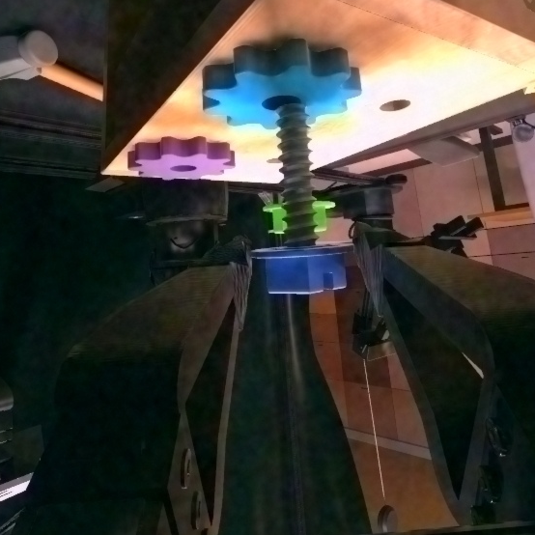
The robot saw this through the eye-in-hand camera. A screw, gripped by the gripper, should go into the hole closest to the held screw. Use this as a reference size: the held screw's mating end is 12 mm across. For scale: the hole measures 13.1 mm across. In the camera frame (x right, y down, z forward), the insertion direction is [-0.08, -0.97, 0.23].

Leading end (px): (290, 107)
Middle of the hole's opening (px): (281, 103)
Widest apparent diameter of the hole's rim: 39 px
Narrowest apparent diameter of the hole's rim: 15 px
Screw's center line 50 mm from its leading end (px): (301, 257)
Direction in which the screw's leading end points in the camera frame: [-0.07, -0.99, 0.15]
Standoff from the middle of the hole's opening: 1.6 mm
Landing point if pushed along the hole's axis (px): (289, 102)
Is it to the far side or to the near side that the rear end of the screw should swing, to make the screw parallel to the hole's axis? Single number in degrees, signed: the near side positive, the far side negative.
5
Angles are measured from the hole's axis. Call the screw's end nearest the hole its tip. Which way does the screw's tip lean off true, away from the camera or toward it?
Toward
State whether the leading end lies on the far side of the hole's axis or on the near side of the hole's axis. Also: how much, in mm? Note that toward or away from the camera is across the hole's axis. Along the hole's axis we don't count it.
0.0 mm
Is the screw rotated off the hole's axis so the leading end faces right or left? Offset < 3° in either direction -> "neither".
neither
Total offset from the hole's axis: 2.9 mm
